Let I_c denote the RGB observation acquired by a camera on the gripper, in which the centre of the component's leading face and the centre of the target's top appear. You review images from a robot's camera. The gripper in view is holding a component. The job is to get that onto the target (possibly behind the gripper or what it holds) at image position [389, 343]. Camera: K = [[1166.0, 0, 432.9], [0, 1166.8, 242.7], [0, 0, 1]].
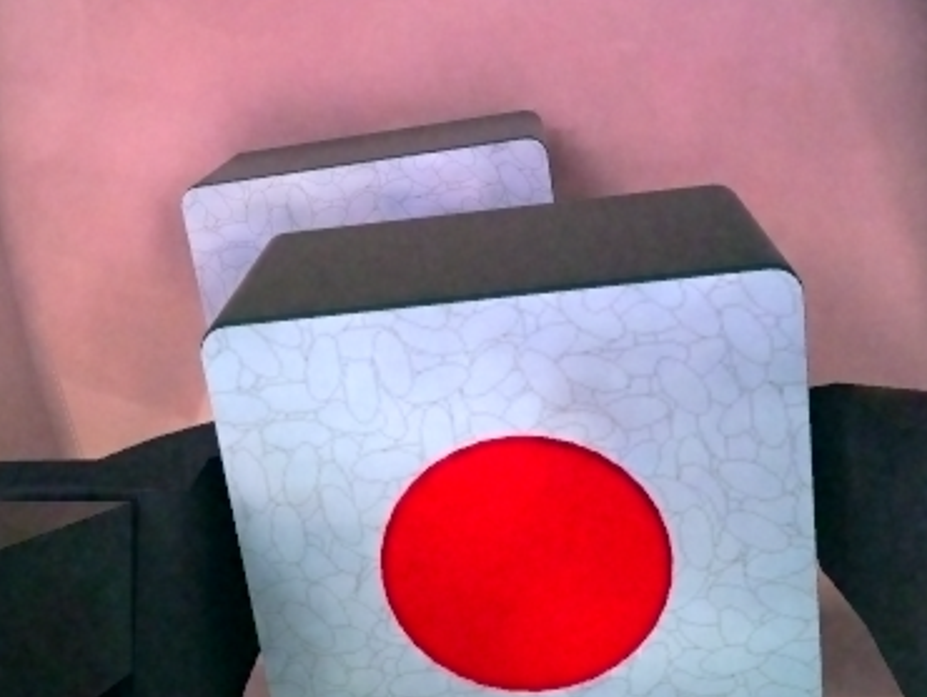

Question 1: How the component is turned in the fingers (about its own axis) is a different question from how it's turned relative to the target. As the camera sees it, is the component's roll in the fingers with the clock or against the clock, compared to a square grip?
against the clock
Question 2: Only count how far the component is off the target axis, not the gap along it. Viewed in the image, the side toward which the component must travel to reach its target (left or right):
Left
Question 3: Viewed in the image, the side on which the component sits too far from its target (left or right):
Right
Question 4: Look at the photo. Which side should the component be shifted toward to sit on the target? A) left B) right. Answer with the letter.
A
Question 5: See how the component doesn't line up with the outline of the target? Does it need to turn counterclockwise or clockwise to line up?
counterclockwise
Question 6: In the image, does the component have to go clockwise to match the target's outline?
No.
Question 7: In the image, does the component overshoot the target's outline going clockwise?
Yes.
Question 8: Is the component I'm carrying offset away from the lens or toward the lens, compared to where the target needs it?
It's offset toward the lens.
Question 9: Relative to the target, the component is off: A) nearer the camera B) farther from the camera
A
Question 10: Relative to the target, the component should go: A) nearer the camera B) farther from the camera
B
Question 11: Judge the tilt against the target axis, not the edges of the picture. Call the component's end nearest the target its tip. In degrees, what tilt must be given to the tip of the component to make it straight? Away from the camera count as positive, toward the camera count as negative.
+3°
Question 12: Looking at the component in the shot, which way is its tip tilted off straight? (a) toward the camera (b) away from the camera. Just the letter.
a
